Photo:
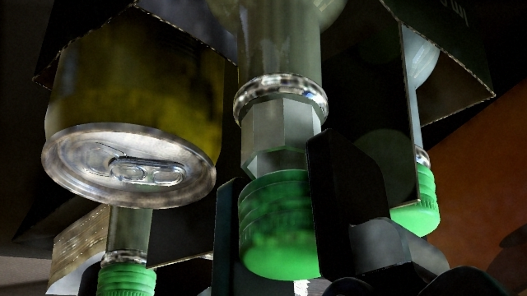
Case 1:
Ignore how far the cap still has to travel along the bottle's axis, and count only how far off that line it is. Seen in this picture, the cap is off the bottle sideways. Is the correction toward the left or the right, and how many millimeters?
Toward the left, 1.7 mm
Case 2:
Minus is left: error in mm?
1.7 mm
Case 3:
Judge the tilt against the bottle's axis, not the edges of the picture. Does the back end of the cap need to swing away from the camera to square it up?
Yes
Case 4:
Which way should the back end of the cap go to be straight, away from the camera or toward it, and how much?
Away from the camera, 6.3 degrees.
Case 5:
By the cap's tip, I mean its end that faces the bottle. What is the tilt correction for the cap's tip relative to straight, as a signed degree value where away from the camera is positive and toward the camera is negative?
-6.3°
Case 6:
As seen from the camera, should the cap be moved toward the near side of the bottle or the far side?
near
